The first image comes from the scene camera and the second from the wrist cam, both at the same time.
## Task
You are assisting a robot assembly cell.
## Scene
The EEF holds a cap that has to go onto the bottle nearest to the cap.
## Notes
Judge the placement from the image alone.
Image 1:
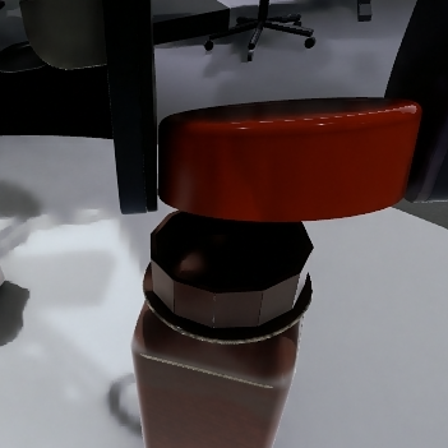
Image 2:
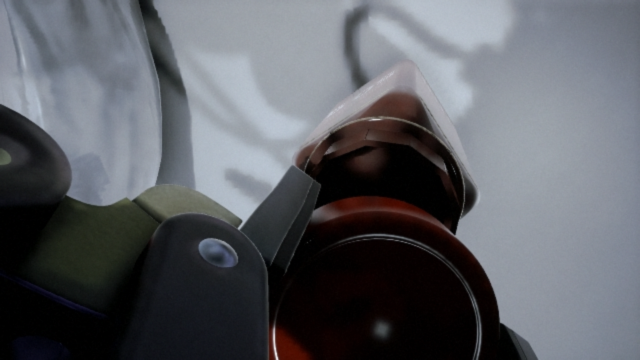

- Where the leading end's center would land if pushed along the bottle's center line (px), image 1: (259, 260)
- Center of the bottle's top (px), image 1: (227, 239)
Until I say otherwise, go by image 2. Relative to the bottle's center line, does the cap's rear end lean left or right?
Right
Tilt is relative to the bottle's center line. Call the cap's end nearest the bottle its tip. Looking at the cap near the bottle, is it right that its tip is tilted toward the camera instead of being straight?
No
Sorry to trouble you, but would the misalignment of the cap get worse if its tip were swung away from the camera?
Yes
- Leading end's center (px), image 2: (367, 301)
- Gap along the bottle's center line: 18.0 mm
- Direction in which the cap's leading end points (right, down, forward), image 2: [0.01, -0.12, 0.99]
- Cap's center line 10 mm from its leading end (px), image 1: (275, 135)
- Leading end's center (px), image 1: (270, 189)
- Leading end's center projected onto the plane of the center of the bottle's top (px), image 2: (374, 256)
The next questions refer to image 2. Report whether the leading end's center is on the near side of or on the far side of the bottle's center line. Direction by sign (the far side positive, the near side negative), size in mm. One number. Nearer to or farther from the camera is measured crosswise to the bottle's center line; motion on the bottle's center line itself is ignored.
10.3
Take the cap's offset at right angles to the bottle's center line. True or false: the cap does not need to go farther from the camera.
True
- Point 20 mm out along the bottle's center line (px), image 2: (367, 262)
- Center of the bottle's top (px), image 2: (376, 217)
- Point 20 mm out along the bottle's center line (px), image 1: (233, 162)
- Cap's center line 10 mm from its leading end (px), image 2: (373, 323)
